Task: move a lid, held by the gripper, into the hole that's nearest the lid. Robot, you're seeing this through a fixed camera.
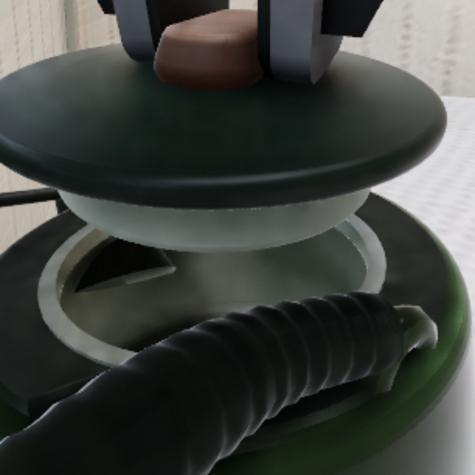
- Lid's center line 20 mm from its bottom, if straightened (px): x=205, y=29
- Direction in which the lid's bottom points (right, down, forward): [-0.02, 0.86, 0.51]
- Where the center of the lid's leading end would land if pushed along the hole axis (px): x=225, y=258
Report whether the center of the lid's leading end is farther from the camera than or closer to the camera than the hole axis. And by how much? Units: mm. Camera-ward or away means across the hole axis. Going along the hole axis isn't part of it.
Closer, 4.2 mm
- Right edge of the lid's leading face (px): x=363, y=161
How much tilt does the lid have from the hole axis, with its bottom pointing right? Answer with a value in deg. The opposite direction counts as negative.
-4
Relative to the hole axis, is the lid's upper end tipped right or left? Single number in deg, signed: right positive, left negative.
+4
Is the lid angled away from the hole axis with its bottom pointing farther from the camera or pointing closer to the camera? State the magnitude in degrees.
Farther, 6°
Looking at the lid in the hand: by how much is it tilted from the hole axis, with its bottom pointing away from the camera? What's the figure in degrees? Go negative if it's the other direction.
+6
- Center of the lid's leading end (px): x=217, y=165
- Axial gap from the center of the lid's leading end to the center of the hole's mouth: 17.0 mm
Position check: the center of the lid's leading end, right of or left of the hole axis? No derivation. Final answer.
Right
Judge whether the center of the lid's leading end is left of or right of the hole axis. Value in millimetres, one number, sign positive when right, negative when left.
+2.0
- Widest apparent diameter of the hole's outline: 314 px
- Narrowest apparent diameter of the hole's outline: 162 px
